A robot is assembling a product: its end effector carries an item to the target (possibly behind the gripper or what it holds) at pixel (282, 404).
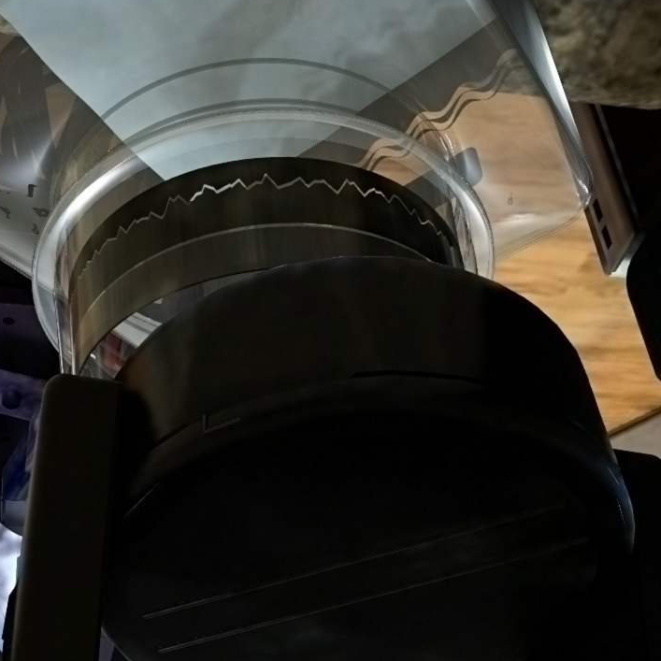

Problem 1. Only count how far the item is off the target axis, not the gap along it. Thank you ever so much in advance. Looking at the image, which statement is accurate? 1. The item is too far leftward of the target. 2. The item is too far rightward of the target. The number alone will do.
2
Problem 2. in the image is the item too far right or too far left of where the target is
too far right
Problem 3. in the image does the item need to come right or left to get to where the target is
left
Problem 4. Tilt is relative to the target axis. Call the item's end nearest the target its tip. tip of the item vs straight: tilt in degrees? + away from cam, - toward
+10°
